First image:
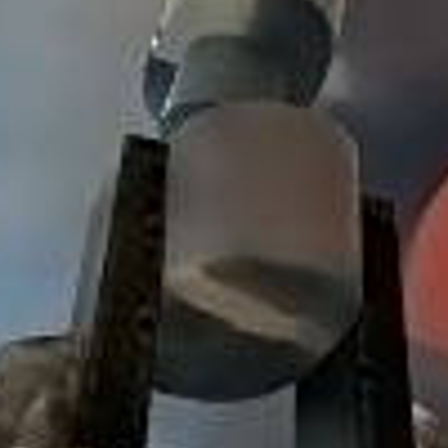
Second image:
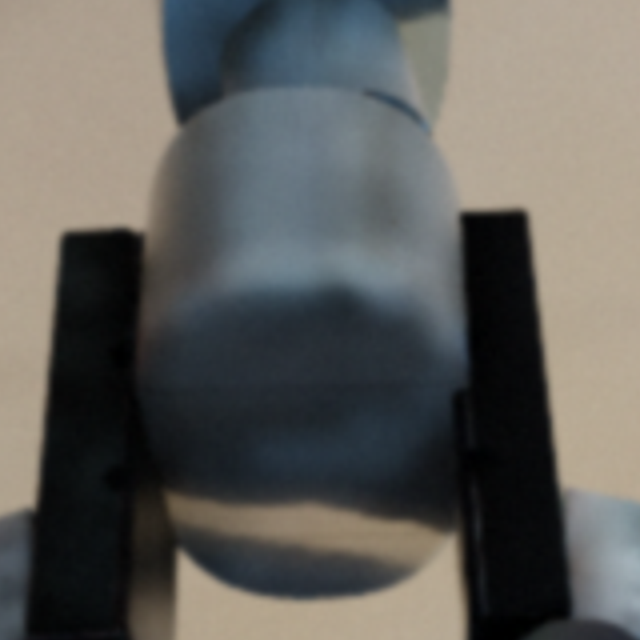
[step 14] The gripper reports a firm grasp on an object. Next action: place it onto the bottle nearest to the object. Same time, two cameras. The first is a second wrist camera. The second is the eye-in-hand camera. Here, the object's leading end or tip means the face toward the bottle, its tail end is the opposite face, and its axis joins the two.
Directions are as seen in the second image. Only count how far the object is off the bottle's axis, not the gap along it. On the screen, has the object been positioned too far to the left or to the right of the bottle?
It has been positioned too far to the left.
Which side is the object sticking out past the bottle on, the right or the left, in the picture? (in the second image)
left
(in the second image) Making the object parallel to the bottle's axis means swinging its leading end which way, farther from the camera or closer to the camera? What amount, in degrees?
4° closer
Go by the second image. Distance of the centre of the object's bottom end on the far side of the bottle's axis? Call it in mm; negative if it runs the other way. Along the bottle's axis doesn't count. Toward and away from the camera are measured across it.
3.8
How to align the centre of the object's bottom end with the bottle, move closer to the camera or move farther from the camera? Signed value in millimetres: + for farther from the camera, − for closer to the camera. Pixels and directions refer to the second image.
-3.8
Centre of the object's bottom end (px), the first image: (238, 189)
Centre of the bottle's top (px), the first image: (214, 141)
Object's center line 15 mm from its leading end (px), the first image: (232, 295)
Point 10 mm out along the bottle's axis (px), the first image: (198, 197)
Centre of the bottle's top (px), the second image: (337, 163)
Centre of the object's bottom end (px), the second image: (310, 277)
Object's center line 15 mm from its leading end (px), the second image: (309, 410)
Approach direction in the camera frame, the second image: [-0.23, -0.78, 0.59]
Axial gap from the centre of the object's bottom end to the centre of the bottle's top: 9.1 mm
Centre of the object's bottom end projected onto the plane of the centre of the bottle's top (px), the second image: (292, 203)
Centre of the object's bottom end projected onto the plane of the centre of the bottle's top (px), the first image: (251, 137)
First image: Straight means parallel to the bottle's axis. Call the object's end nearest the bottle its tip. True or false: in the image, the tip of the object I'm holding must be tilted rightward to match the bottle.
True
